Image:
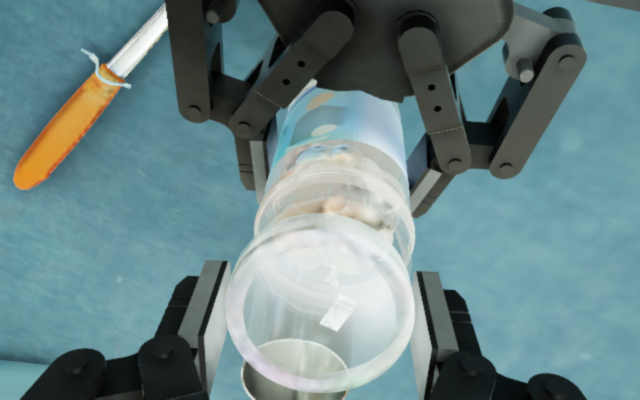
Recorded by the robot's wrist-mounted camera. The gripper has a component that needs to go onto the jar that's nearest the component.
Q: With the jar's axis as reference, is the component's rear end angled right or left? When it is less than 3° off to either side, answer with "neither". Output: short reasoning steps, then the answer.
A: Leading end at (320,296)
10 mm back along its center line: (319,314)
If it were straight, that would be at (318,319)
The difference has a component of 0.3 px right
At about 3.43 px/mm, that's 0.3 / 3.43 = 0.1 mm
Its rear end leans asin(0.1 / 10) = 1° that way, so its leading end points left
So: neither
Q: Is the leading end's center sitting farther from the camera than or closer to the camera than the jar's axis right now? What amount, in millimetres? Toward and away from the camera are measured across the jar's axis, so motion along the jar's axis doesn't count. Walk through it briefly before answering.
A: Leading end at (320,296), jar at (329,261)
Gap along the axis ≈ 14.3 mm
Pushed straight on, it lands at (323,268)
Its miss has a component of 7.2 px farther from the camera
Scale that way ≈ 2.46 px/mm
Offset = 7.2 / 2.46 = 2.9 mm
So: farther, 2.9 mm
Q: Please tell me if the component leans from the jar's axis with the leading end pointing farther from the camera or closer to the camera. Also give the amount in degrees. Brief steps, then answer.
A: If it were straight, the component would be seen about 40° from end-on
It's seen about 30° from end-on
Its rear end leans 40 - 30 = 10° closer to the camera, so its leading end points farther from the camera
So: farther, 10°
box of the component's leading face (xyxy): [230, 213, 411, 372]
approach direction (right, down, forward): [0.06, -0.51, 0.86]
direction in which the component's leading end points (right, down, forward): [0.04, -0.36, 0.93]
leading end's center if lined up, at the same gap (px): (327,290)
